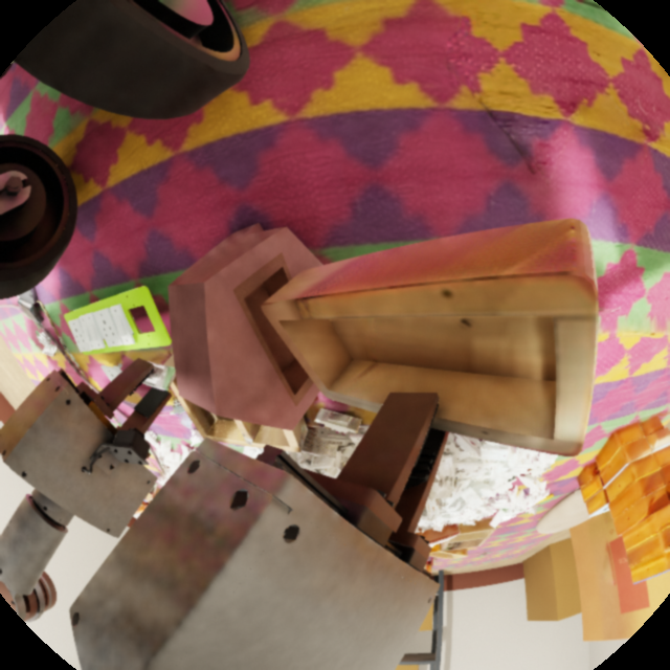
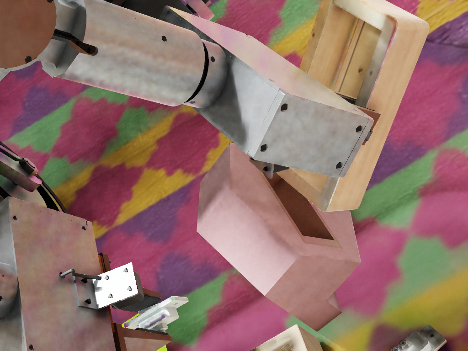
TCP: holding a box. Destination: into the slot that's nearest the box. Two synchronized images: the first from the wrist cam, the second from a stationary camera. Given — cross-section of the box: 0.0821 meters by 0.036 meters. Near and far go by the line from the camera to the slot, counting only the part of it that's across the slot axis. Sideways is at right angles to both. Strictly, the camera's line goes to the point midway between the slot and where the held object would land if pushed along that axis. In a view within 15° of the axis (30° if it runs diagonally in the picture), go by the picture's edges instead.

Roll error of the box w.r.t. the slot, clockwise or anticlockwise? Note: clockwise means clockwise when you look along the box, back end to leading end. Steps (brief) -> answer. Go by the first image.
Across its leading end, its midline runs from [279, 290] to [338, 378]
Matched to the slot, that would run from [281, 289] to [337, 379]
So it's rolled about 2° anticlockwise
=> Anticlockwise
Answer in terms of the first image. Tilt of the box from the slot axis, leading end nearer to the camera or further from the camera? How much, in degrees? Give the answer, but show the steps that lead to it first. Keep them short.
If it were straight, the box would be seen about 53° from end-on
It's seen about 35° from end-on
Its back end leans 53 - 35 = 18° nearer to the camera, so its leading end points further from the camera
=> 18° further
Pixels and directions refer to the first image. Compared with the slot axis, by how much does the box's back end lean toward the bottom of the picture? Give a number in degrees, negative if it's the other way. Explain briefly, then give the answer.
Leading end at [311, 338]
50 mm back along its center line: [364, 341]
If it were straight, that would be at [379, 346]
The difference has a component of 3.1 px toward the top of the picture
At about 1.78 px/mm, that's 3.1 / 1.78 = 1.7 mm
Its back end leans asin(1.7 / 50) = 2° that way, so its leading end points toward the bottom of the picture
=> -2
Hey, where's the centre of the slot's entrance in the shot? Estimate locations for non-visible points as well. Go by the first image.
[288, 334]
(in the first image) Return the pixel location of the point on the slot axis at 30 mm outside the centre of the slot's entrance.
[323, 338]
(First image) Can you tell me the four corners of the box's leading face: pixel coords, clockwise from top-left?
[259, 308], [298, 275], [353, 361], [323, 396]
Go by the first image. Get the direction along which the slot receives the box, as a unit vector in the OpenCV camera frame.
[-0.84, -0.09, 0.54]
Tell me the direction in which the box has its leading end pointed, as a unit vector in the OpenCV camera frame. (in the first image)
[-0.63, -0.03, 0.77]
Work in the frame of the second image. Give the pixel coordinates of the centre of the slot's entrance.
[294, 200]
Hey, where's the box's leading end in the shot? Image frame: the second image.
[310, 188]
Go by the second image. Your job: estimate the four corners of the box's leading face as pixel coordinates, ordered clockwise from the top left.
[267, 166], [298, 165], [355, 210], [323, 213]
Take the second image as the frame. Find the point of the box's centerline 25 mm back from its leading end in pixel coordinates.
[319, 161]
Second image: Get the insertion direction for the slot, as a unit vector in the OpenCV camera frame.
[-0.55, 0.71, 0.43]
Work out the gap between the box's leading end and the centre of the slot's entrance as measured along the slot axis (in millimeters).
18.3
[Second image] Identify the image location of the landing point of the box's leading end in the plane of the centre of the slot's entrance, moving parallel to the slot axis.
[297, 203]
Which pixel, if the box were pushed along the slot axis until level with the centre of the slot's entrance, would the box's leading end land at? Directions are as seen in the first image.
[291, 335]
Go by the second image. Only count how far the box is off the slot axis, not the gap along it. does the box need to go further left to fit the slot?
yes
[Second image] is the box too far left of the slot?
no
